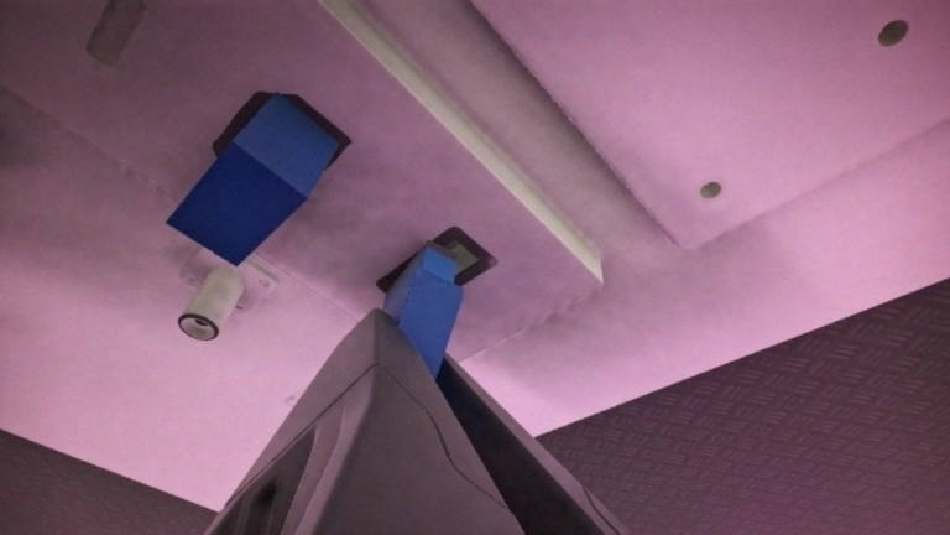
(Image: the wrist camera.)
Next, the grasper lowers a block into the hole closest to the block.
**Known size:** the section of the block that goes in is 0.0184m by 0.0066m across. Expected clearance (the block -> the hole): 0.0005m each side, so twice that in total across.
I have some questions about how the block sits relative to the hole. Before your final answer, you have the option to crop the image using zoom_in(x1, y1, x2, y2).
zoom_in(290, 180, 490, 380)
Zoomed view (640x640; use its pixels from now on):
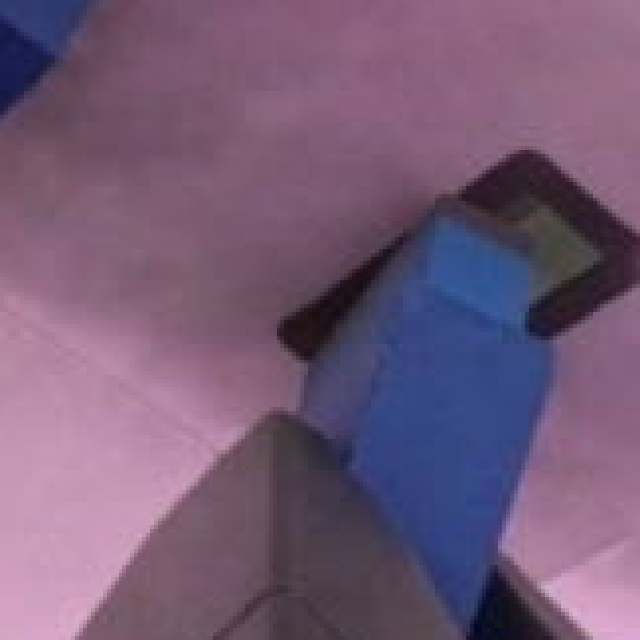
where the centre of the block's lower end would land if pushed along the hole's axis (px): (421, 289)

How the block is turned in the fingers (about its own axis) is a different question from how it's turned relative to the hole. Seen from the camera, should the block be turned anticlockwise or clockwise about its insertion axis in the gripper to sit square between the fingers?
Clockwise

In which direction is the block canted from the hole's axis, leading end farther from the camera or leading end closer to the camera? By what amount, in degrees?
0°
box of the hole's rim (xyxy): [318, 189, 613, 398]

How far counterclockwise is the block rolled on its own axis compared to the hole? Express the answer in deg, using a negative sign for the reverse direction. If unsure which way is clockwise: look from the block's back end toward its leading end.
15
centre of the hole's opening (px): (461, 300)
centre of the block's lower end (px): (418, 305)
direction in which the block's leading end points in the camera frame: [0.06, -0.68, 0.73]
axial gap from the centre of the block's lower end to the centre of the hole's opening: 0.1 cm
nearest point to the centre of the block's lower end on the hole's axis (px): (458, 316)

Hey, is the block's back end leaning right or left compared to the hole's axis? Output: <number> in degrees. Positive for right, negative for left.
0

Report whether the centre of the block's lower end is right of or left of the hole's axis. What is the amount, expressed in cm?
0.3 cm left
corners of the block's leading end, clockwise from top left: (442, 189), (537, 238), (396, 406), (308, 366)

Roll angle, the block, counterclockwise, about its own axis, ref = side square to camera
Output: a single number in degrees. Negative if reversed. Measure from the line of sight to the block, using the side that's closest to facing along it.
-20
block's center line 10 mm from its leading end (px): (393, 422)
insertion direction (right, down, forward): [0.07, -0.67, 0.74]
